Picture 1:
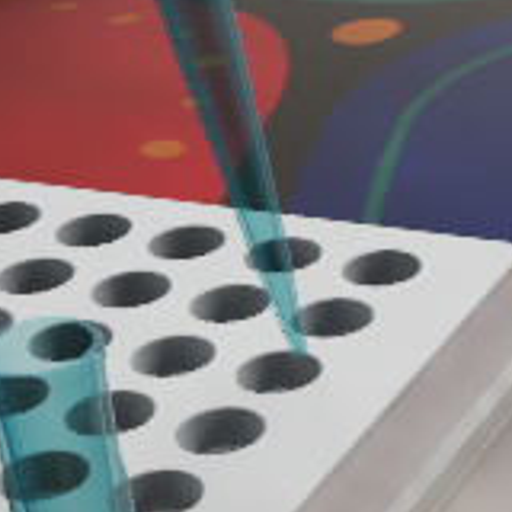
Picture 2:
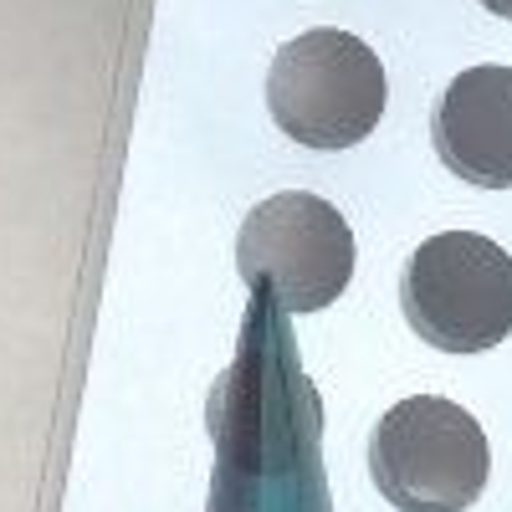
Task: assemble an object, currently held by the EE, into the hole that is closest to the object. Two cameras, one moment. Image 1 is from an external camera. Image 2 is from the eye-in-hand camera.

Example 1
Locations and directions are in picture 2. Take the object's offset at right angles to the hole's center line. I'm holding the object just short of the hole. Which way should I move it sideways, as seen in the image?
Right.
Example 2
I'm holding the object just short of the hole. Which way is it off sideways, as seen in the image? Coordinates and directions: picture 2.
Left.
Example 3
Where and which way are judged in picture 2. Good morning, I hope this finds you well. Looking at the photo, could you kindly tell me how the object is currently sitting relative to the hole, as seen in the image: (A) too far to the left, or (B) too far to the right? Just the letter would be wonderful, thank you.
A
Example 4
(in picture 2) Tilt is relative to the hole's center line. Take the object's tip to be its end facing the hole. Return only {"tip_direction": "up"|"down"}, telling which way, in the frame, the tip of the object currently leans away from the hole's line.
{"tip_direction": "up"}
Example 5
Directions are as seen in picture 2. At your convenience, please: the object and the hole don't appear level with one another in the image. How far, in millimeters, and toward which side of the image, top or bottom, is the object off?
Toward the bottom, 2 mm
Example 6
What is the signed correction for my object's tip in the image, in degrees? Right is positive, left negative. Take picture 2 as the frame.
12.4°
